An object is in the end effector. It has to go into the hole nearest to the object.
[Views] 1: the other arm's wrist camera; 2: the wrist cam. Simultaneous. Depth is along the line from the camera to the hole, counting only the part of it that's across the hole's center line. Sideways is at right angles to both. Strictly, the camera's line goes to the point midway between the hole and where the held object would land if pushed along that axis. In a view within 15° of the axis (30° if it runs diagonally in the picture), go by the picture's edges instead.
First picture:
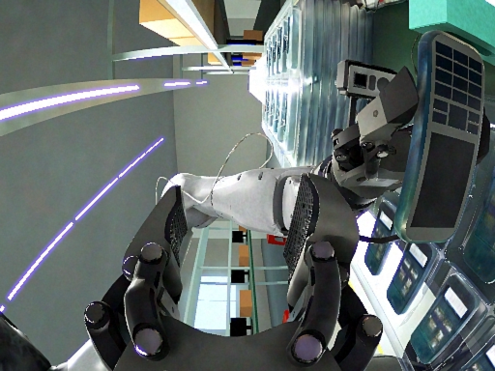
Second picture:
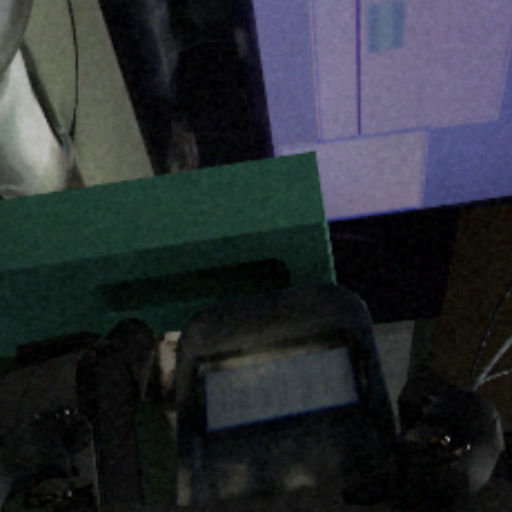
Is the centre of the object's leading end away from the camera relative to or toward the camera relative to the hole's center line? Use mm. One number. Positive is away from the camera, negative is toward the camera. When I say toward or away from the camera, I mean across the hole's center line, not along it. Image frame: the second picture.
0
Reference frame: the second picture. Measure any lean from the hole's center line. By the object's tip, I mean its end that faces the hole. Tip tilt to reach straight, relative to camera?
7.6° away from the camera.
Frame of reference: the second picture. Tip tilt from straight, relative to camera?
7.6° toward the camera.
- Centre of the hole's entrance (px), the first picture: (469, 44)
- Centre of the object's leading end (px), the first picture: (453, 39)
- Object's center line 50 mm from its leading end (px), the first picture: (450, 118)
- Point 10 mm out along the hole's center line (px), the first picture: (469, 58)
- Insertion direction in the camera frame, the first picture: [0.02, -0.90, -0.43]
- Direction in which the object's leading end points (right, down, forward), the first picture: [0.08, -0.95, -0.29]
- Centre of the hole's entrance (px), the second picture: (192, 288)
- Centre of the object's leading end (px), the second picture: (269, 297)
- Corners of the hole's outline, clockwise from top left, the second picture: (85, 286), (285, 256), (293, 290), (105, 318)
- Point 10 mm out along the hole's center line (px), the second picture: (190, 318)
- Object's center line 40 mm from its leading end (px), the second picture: (287, 444)
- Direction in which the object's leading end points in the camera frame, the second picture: [-0.15, -0.76, 0.63]
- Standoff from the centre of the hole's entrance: 4 mm
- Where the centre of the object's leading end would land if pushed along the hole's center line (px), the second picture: (269, 287)
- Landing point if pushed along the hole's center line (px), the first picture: (453, 34)
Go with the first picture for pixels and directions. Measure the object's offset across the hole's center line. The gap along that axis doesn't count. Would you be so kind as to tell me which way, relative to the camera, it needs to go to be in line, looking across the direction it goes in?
Away from the camera
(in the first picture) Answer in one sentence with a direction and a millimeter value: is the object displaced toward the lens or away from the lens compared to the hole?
It is displaced 19 mm toward the lens.
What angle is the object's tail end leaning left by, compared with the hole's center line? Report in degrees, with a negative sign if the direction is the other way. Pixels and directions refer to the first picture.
-4.0
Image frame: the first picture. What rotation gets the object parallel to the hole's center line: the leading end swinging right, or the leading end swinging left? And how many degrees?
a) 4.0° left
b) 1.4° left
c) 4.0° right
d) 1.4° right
c
